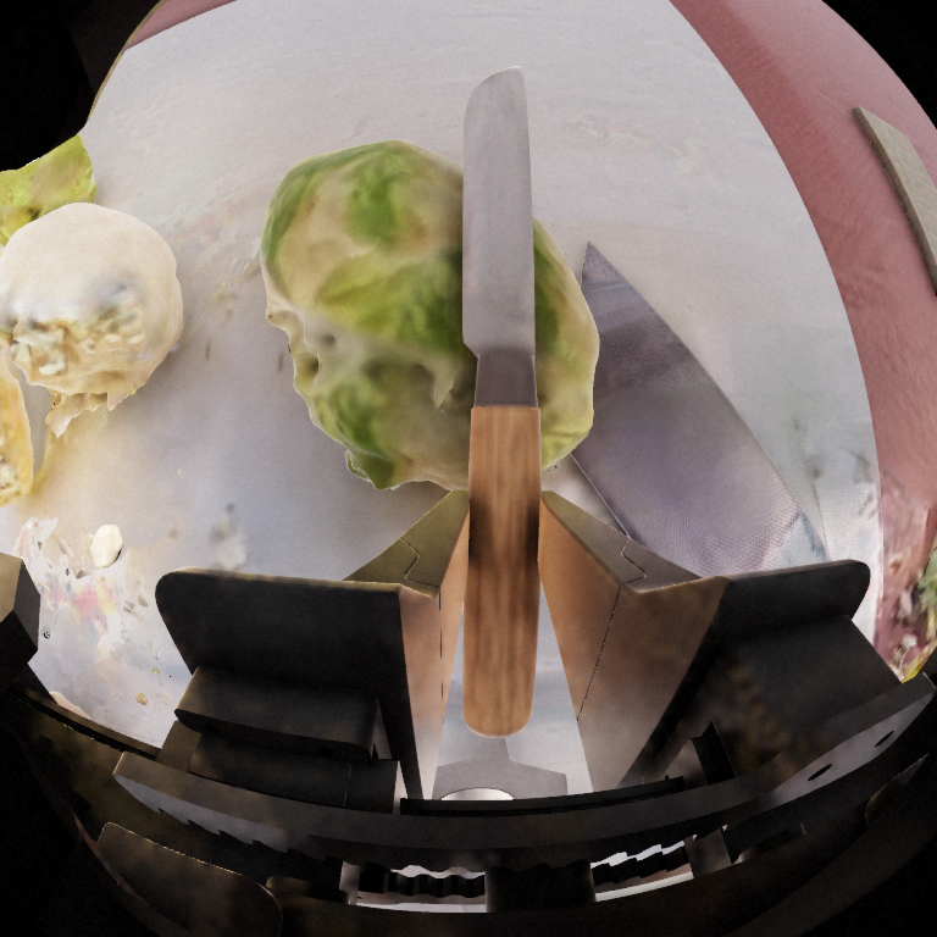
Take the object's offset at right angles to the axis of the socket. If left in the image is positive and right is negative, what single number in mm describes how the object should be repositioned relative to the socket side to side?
+9 mm
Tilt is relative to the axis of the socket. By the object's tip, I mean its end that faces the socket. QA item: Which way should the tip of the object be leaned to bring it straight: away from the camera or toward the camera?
The tip should be leaned 14.7° toward the camera.
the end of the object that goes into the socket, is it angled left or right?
left
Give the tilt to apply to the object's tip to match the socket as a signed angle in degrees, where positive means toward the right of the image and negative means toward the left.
+4.7°
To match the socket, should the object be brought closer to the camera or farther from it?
Closer
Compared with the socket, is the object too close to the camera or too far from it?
Too far
